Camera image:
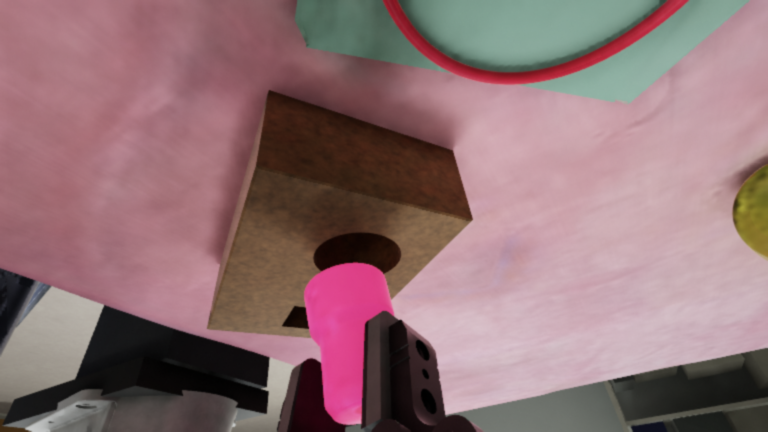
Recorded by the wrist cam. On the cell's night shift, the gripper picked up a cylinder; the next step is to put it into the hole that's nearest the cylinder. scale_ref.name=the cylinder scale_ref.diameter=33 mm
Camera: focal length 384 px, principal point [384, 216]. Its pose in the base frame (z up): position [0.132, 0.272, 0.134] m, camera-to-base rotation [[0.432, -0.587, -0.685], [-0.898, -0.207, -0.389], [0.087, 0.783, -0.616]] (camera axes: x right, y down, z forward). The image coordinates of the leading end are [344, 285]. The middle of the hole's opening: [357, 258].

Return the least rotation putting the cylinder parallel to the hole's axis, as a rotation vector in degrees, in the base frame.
[-6, -7, 0]
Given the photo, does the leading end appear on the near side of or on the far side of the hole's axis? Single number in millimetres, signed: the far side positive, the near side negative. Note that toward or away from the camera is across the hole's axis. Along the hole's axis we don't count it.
-6.2
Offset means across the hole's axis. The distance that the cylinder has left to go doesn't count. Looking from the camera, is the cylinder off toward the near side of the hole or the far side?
Near side
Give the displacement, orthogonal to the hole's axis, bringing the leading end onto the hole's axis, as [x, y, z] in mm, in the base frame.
[-3.4, -7.8, 0.0]
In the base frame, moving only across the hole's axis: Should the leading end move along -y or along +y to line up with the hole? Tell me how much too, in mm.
-y, 7.8 mm
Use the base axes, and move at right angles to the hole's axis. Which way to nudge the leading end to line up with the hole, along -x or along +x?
-x
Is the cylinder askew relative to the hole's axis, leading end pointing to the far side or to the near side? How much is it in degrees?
far side, 4 degrees
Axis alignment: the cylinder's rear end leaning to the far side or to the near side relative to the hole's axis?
near side
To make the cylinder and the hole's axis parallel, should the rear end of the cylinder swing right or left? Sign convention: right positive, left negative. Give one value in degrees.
-9
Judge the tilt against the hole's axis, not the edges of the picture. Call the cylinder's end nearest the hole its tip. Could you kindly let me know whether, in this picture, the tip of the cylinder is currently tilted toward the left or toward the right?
The tip is tilted toward the left.
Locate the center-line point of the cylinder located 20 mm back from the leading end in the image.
[354, 330]
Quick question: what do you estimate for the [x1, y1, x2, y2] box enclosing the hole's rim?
[313, 232, 401, 279]
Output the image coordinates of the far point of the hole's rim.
[358, 279]
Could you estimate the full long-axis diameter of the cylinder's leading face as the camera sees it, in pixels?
81 px
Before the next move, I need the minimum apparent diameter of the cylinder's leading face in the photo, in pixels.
44 px
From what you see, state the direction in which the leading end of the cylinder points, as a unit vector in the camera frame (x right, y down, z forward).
[-0.24, -0.72, 0.65]
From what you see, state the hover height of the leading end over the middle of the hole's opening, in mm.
16.4 mm
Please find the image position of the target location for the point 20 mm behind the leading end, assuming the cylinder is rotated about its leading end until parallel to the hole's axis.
[346, 333]
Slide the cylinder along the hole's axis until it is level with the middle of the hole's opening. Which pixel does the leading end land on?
[344, 251]
